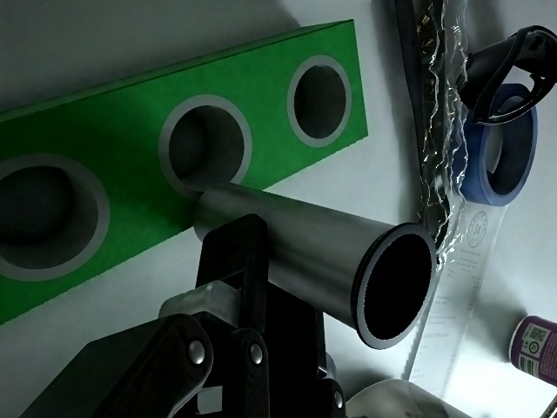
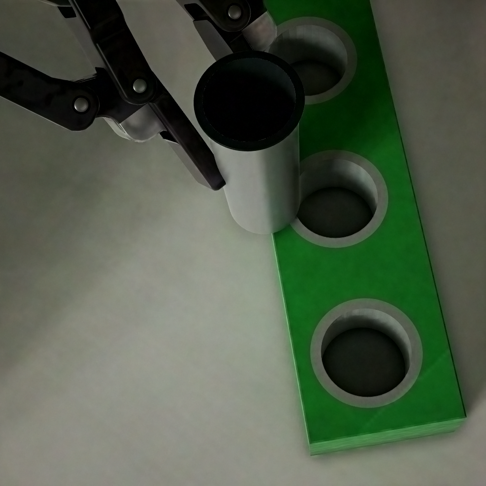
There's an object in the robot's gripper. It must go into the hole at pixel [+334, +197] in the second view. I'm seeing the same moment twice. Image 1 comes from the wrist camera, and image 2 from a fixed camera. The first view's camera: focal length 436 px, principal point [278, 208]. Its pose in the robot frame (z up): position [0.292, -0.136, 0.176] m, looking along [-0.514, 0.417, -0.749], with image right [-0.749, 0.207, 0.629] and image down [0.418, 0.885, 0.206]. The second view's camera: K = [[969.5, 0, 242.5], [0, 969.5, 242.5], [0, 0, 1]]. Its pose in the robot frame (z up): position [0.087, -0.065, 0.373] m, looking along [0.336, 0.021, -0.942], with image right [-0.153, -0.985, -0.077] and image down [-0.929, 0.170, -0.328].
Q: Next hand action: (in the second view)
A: Shift the object 26.3 mm right. Then slide it straight in.
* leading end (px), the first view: [222, 215]
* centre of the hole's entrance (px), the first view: [208, 149]
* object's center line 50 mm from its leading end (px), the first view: [311, 251]
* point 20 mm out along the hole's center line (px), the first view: [239, 155]
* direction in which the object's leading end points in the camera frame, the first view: [-0.63, -0.20, 0.75]
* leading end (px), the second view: [264, 201]
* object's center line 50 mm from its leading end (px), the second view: [255, 144]
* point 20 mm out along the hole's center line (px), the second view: [335, 176]
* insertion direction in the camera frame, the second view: [0.08, 0.33, 0.94]
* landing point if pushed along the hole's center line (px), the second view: [264, 202]
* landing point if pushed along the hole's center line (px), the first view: [220, 215]
